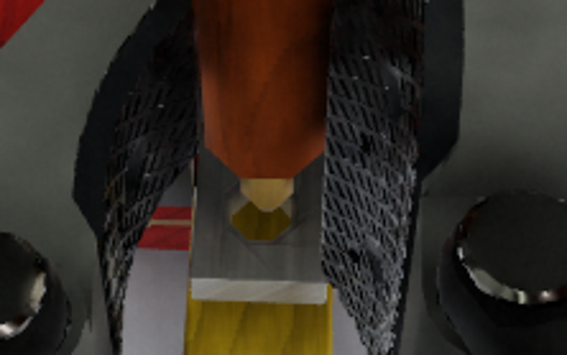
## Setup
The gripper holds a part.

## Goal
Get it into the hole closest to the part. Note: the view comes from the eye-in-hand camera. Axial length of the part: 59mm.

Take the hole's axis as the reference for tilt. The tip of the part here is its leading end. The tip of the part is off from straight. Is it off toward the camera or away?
toward

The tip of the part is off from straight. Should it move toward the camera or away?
away

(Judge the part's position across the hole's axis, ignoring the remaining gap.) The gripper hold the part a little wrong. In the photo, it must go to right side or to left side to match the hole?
Left side

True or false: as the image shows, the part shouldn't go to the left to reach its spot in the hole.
False
